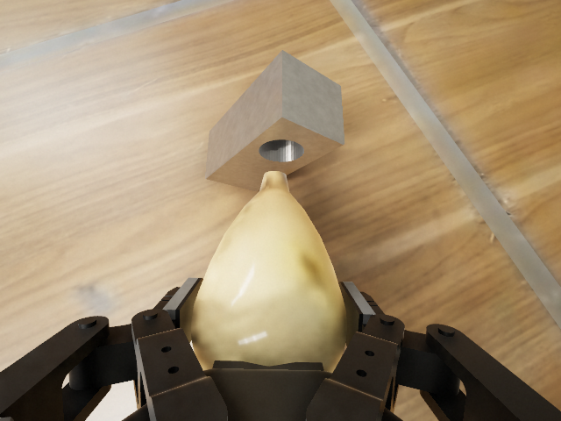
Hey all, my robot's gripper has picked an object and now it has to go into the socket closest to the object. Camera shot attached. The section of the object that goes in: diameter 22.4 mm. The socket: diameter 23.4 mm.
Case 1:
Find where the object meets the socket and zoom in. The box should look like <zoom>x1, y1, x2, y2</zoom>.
<zoom>170, 100, 420, 350</zoom>
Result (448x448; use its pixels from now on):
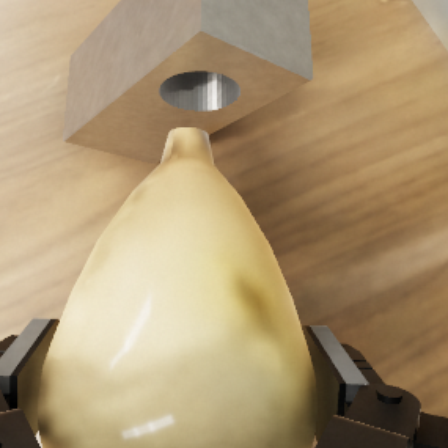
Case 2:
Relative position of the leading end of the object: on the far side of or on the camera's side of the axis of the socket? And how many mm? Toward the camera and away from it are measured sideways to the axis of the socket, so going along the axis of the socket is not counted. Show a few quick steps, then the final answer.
Leading end at (188, 132), socket at (199, 92)
Gap along the axis ≈ 8.3 mm
Pushed straight in, it lands at (188, 107)
Its miss has a component of 15.0 px away from the camera
Scale that way ≈ 1.6 px/mm
Offset = 15.0 / 1.6 = 9.4 mm
=> 9.4 mm to the far side
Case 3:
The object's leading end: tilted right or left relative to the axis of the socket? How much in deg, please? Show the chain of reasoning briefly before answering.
Leading end at (188, 132)
50 mm back along its center line: (182, 301)
If it were straight, that would be at (186, 301)
The difference has a component of 4.0 px left
At about 3.68 px/mm, that's 4.0 / 3.68 = 1.1 mm
Its back end leans asin(1.1 / 50) = 1° that way, so its leading end points right
=> 1° right
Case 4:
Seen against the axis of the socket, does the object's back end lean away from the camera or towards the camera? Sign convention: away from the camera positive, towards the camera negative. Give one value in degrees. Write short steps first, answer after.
If it were straight, the object would be seen about 66° from end-on
It's seen about 66° from end-on
Its back end leans 66 - 66 = 0°
=> 0
